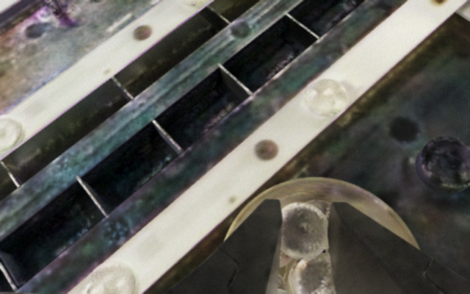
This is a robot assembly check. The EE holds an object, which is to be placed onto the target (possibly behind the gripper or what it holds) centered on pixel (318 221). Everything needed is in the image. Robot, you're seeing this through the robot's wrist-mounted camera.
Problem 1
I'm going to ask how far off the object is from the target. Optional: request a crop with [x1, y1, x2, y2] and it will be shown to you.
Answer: [240, 154, 380, 294]
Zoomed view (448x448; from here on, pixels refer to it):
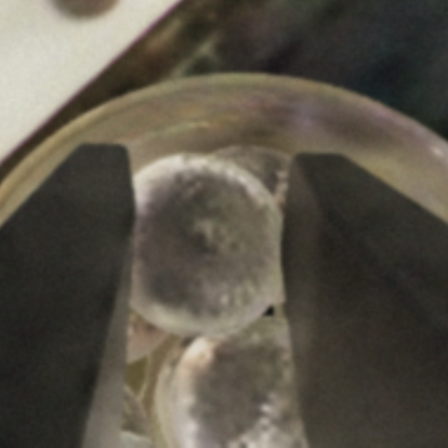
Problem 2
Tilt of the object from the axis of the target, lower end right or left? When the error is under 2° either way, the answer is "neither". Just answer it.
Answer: Left
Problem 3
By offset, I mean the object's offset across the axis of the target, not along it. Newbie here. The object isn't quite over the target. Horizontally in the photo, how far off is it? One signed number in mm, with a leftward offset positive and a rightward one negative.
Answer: +6 mm
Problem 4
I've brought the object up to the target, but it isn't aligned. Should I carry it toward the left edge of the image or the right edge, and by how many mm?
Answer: The right edge, 6 mm
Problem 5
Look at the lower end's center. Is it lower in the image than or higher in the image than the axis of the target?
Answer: Lower
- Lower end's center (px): [195, 245]
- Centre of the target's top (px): [253, 215]
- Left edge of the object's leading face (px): [104, 245]
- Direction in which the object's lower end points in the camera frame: [0.02, 0.36, 0.93]
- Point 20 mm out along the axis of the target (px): [277, 153]
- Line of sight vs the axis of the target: 16°
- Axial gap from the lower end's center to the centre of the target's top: 8 mm
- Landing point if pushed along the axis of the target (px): [190, 266]
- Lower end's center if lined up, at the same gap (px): [262, 191]
